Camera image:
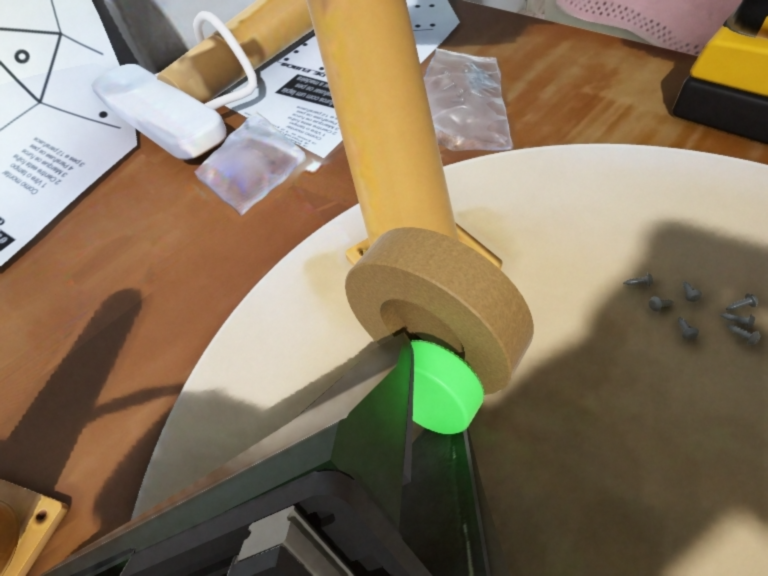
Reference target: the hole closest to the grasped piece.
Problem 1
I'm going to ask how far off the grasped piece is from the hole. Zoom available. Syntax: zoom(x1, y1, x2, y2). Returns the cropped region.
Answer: zoom(290, 250, 530, 490)
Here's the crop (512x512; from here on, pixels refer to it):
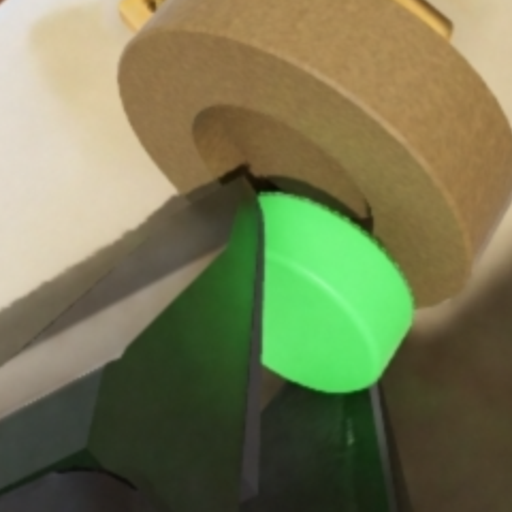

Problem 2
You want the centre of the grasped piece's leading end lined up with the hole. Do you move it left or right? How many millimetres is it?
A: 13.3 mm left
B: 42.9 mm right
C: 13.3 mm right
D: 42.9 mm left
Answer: A

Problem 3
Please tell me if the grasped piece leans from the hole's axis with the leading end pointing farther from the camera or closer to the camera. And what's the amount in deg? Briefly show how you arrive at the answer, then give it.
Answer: If it were straight, the grasped piece would be seen about 67° from end-on
It's seen about 59° from end-on
Its rear end leans 67 - 59 = 8° closer to the camera, so its leading end points farther from the camera
So: farther, 8°

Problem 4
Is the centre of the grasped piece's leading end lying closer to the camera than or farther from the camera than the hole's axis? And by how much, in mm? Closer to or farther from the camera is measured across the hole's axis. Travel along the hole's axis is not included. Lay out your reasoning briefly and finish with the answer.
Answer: Leading end at (318, 269), hole at (279, 179)
Gap along the axis ≈ 8.2 mm
Pushed straight in, it lands at (343, 231)
Its miss has a component of 6.0 px farther from the camera
Scale that way ≈ 2.67 px/mm
Offset = 6.0 / 2.67 = 2.2 mm
So: farther, 2.2 mm
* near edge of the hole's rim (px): (304, 135)
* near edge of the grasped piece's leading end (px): (354, 223)
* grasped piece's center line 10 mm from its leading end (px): (287, 315)
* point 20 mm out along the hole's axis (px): (212, 274)
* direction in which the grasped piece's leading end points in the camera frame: [0.55, -0.61, 0.58]
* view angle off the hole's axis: 64°
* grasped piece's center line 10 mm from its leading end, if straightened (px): (286, 319)
